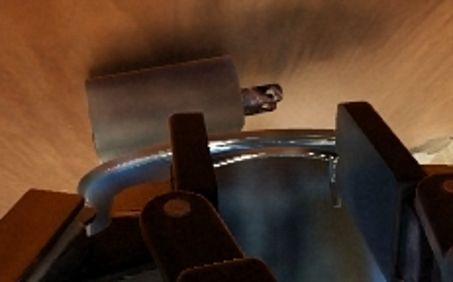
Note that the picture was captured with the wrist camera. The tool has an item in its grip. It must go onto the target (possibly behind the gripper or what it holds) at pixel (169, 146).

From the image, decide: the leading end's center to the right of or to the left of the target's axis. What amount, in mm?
Right, 19.0 mm
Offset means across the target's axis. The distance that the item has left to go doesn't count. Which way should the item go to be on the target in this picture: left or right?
left
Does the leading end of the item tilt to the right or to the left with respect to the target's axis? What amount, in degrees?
Right, 5°
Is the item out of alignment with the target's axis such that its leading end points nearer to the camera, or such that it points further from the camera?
Further
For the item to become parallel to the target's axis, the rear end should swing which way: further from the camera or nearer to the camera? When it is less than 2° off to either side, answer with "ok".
Further
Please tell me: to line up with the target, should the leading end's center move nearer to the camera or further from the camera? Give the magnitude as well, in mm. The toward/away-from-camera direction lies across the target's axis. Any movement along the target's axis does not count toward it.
Hard to tell from this view: somewhere between 8.0 mm further and 23.0 mm further. A closer look or another angle would help.
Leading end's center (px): (236, 176)
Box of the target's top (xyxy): [93, 124, 247, 167]
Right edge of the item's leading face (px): (401, 159)
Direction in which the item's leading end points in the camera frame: [-0.08, -0.93, 0.37]
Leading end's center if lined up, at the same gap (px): (177, 192)
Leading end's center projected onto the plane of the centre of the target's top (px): (227, 128)
